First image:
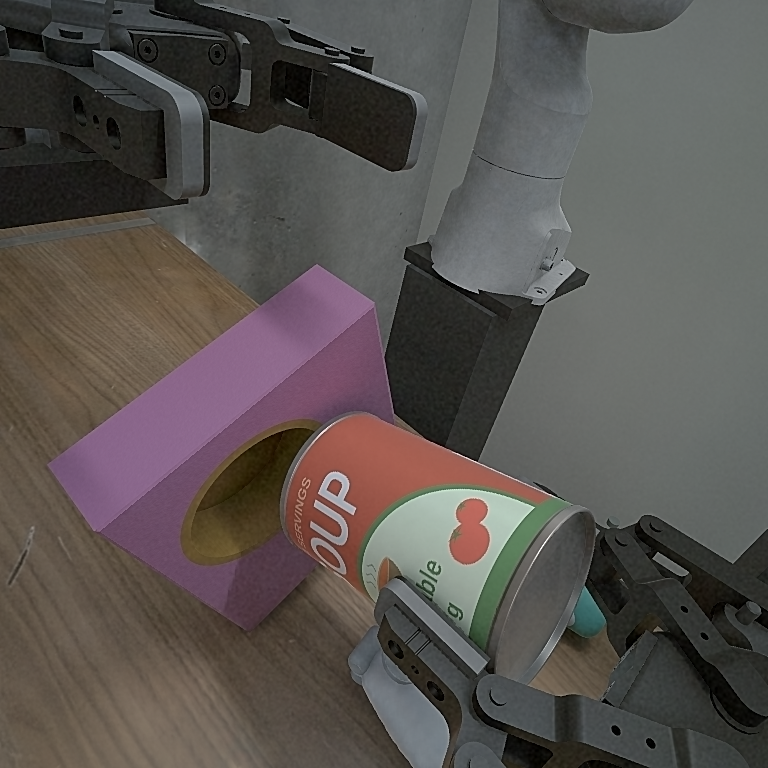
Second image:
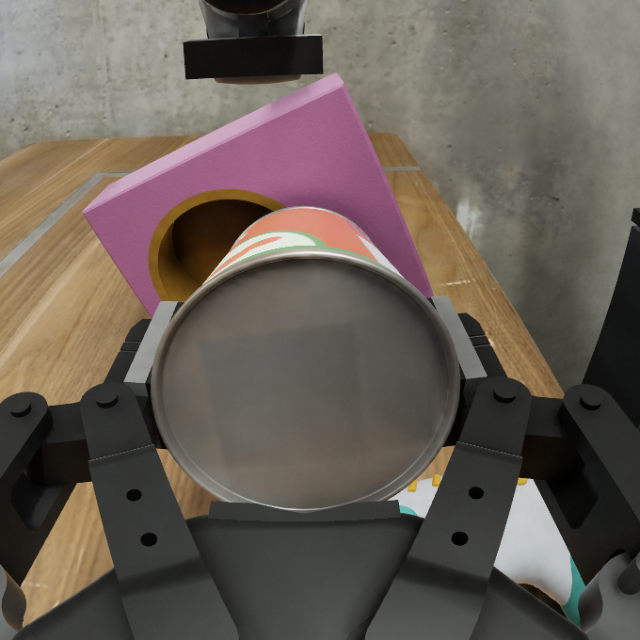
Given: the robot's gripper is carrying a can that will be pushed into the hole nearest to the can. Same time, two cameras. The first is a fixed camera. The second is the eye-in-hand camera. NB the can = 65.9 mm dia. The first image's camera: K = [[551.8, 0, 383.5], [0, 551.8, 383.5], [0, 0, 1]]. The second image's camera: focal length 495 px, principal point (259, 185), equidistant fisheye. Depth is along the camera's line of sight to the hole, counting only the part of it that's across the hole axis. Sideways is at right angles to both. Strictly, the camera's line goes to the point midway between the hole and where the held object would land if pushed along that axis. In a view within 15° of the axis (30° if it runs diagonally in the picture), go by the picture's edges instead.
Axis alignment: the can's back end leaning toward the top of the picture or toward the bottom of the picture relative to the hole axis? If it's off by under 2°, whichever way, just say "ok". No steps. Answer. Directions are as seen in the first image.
up
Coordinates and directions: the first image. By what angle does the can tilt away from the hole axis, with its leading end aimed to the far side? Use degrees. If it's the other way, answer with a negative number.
+15
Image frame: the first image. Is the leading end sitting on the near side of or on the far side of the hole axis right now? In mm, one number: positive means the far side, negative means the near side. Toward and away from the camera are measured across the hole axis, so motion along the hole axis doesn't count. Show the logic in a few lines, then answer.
The first image: leading end at (339, 481), hole at (263, 493)
The second image: leading end at (303, 287), hole at (232, 270)
Let g be the gap along the axis, d the offset away from the first image's camera, and s the offset downward in the first image
s ≈ -25.8 mm
In the first image it looks 19.5 mm out along the axis: 0.87 g + 0.49 d + 0.03 s = 19.5
In the second image it looks 29.1 mm across the axis (right is positive): 0.74 d - 0.68 s = 29.1
Solving: g = 14.5 mm, d = 15.6 mm
Answer: +15.6
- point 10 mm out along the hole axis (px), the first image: (278, 509)
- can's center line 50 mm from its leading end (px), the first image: (428, 532)
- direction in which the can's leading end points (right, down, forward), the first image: [-0.73, -0.28, 0.62]
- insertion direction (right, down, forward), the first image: [-0.71, -0.53, 0.46]
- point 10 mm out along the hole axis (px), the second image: (230, 282)
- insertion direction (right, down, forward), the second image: [0.07, -0.34, 0.94]
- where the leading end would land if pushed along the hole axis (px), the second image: (303, 269)
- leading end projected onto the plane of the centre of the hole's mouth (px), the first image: (318, 462)
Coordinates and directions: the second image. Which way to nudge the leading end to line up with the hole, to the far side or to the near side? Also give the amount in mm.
far side, 4.2 mm
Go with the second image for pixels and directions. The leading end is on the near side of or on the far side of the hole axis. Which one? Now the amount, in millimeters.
near side, 4.2 mm
